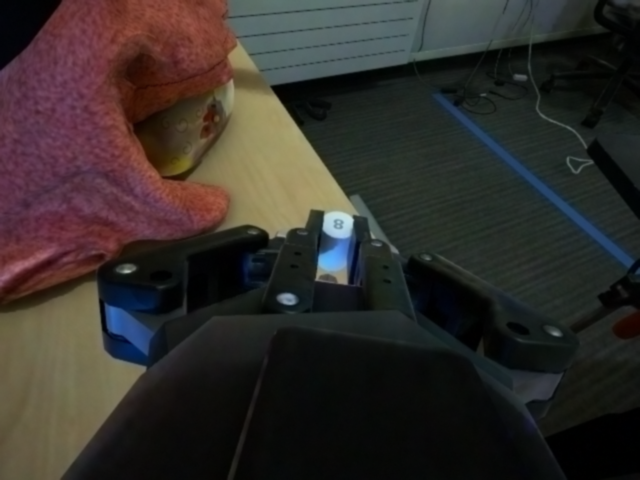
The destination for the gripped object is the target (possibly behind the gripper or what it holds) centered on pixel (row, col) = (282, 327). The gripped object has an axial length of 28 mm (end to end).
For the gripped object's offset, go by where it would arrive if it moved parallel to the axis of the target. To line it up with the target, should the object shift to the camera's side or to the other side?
the other side
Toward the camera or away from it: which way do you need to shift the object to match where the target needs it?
Away
